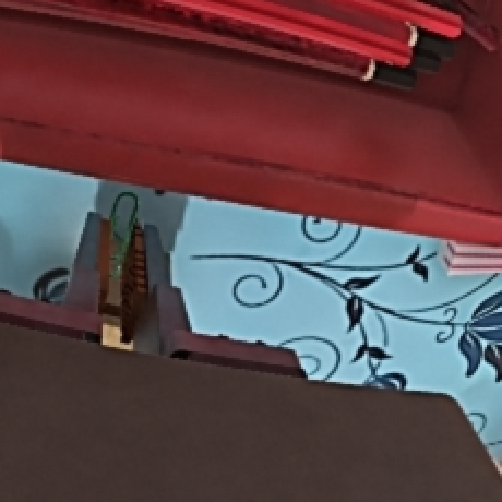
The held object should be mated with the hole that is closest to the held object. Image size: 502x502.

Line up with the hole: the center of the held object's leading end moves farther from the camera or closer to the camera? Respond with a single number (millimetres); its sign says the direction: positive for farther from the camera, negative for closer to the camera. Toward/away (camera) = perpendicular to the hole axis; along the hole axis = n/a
7.6
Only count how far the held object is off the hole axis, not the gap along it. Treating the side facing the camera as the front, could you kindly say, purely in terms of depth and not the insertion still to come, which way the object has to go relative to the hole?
Toward the back
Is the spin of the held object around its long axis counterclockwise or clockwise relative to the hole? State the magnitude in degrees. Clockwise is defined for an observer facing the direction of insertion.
Unclear from this view: somewhere between 23° clockwise and 10° counterclockwise. A closer look or another angle would help.
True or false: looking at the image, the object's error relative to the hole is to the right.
False
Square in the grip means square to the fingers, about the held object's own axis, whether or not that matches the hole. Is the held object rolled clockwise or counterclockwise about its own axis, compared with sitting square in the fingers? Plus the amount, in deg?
Hard to tell from this view: somewhere between 6° clockwise and 27° counterclockwise. I'd look again from closer, or from another side.
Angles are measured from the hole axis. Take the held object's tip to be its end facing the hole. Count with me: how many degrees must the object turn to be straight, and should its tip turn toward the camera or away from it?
6 degrees, away from the camera.
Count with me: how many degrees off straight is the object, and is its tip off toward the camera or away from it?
6 degrees, toward the camera.
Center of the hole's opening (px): [112, 310]
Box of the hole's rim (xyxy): [92, 299, 130, 320]
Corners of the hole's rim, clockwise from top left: [94, 299], [130, 309], [130, 320], [92, 310]
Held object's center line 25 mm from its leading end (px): [128, 206]
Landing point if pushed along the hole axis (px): [90, 318]
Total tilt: 6°
